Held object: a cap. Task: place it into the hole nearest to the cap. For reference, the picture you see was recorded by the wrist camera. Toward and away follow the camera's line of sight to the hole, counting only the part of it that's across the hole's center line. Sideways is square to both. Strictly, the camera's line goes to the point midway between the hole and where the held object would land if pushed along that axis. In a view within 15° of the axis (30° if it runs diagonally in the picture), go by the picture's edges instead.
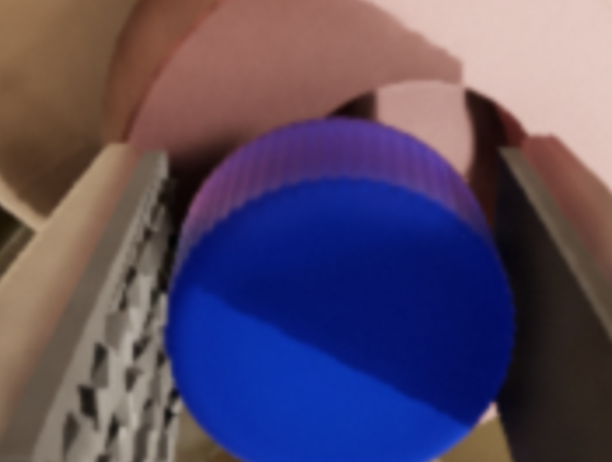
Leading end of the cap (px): [334, 265]
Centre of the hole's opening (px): [410, 222]
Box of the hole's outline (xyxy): [264, 81, 544, 346]
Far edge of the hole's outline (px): [465, 324]
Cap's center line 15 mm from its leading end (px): [339, 342]
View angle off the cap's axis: 26°
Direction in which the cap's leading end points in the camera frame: [0.03, -0.47, 0.88]
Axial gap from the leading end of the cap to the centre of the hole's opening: 6.3 mm
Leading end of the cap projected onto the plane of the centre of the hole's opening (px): [320, 237]
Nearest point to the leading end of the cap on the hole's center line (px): [428, 249]

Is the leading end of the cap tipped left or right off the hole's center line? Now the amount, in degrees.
Right, 9°

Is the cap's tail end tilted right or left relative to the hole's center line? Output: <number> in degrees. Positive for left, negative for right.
+9

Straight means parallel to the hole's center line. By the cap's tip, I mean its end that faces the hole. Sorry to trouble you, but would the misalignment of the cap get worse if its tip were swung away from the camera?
Yes

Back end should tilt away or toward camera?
away
